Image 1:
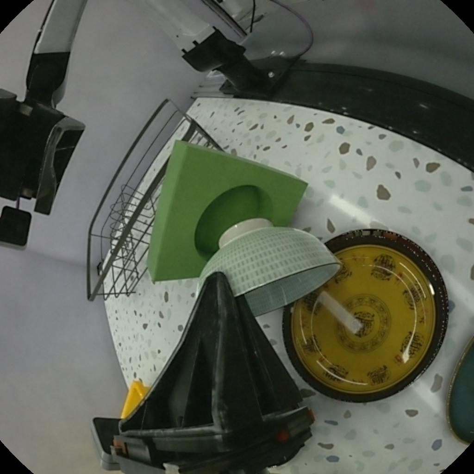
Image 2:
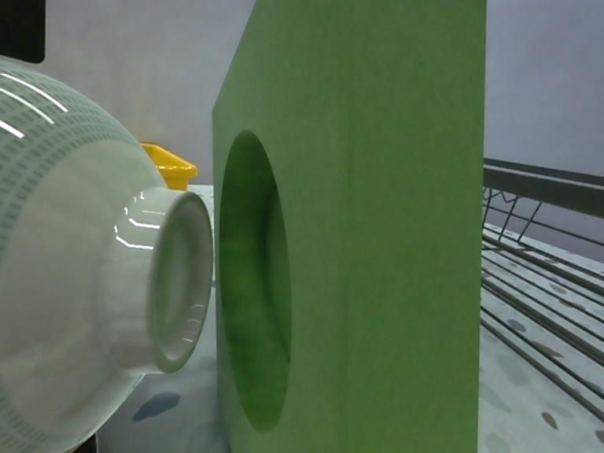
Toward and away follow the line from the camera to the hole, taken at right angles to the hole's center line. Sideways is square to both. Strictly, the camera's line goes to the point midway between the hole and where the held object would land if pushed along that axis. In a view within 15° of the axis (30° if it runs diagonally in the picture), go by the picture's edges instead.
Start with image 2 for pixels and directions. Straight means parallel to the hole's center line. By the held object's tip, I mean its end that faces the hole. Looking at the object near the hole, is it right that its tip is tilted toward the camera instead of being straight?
Yes
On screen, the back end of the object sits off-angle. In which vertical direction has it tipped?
Up
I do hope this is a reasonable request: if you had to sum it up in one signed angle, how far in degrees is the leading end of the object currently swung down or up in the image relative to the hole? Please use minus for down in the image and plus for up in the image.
-7.4°
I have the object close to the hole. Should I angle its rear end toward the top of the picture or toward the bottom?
Bottom
